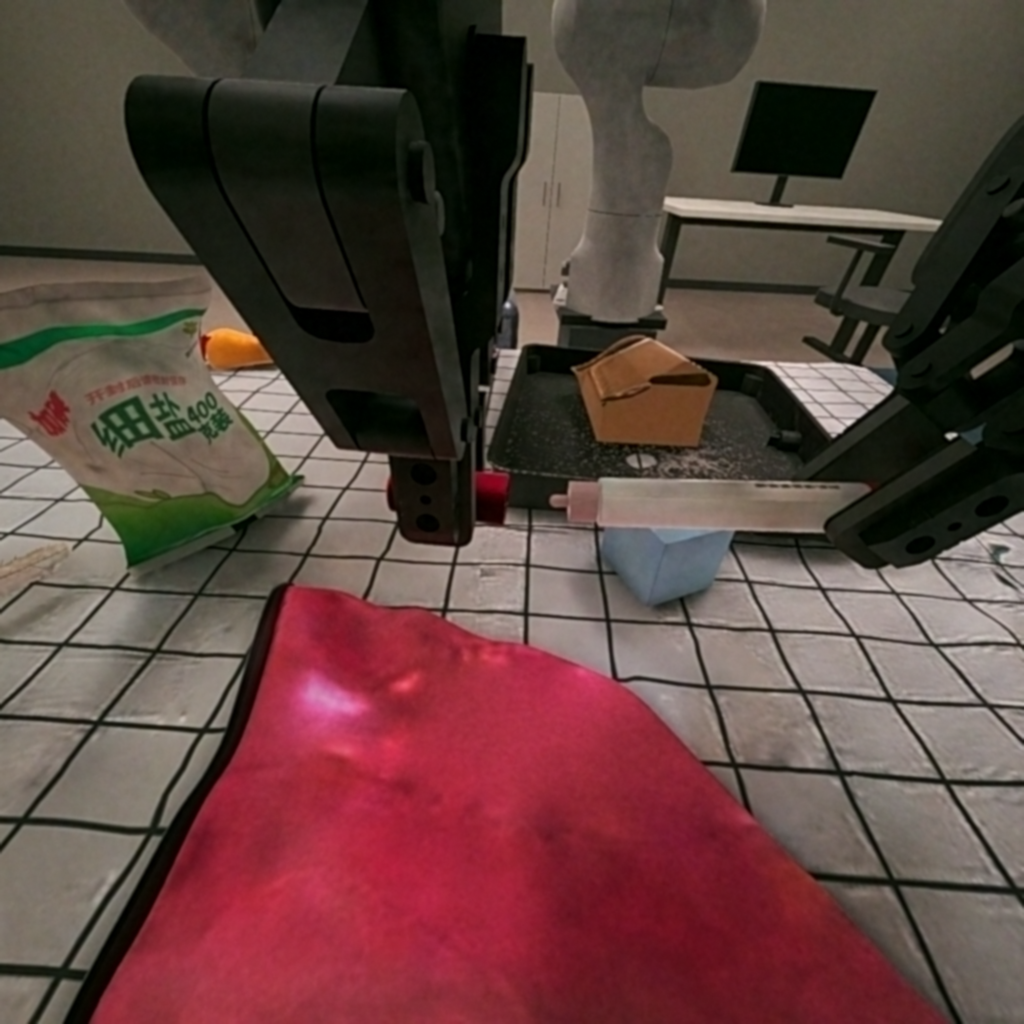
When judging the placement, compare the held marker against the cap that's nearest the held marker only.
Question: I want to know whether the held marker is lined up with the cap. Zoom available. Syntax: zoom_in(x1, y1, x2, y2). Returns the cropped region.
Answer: zoom_in(460, 380, 680, 600)
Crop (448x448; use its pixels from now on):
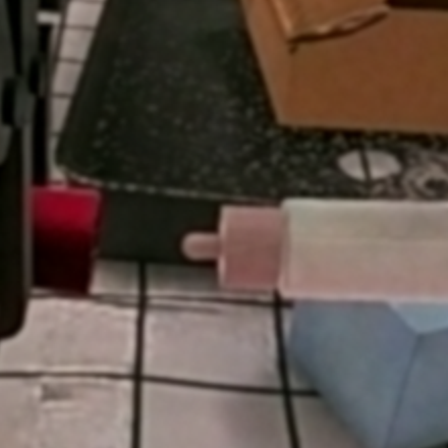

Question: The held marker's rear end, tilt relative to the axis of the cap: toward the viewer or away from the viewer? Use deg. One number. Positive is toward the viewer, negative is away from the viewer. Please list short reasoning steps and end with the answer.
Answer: If it were straight, the held marker would be seen about 93° from end-on
It's seen about 91° from end-on
Its rear end leans 93 - 91 = 2° toward the viewer, so its leading end points away from the viewer
So: 2

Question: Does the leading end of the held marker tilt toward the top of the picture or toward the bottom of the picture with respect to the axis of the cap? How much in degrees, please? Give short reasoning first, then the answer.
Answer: Leading end at (182, 245)
30 mm back along its center line: (379, 250)
If it were straight, that would be at (376, 263)
The difference has a component of 13.3 px toward the top of the picture
At about 6.52 px/mm, that's 13.3 / 6.52 = 2.0 mm
Its rear end leans asin(2.0 / 30) = 4° that way, so its leading end points toward the bottom of the picture
So: down, 4°
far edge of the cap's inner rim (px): (97, 244)
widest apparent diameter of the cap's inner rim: 89 px
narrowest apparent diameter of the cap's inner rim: 4 px
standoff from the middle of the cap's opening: 13.4 mm
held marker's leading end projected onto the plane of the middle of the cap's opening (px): (96, 237)
